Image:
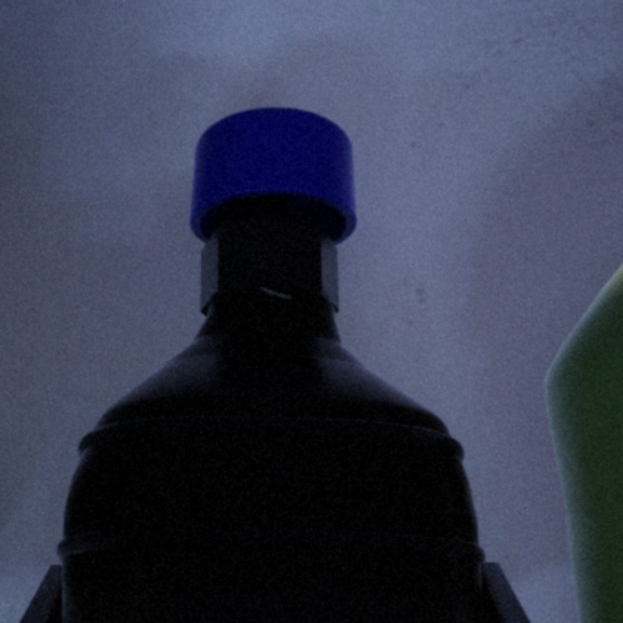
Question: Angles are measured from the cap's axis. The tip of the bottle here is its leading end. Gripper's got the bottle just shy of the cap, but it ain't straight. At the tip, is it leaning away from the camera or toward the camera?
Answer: Away

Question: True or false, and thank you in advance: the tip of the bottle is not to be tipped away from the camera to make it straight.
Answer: True

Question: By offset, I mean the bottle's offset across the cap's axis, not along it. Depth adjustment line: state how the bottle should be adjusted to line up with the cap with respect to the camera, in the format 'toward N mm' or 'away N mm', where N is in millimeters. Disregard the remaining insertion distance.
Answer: toward 5.4 mm

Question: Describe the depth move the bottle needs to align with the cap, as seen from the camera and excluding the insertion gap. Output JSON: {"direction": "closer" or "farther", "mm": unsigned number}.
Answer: {"direction": "closer", "mm": 5.4}

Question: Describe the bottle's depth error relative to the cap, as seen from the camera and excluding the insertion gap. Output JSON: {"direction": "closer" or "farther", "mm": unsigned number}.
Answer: {"direction": "farther", "mm": 5.4}

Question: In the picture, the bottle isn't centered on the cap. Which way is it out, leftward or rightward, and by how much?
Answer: Leftward, 0.6 mm
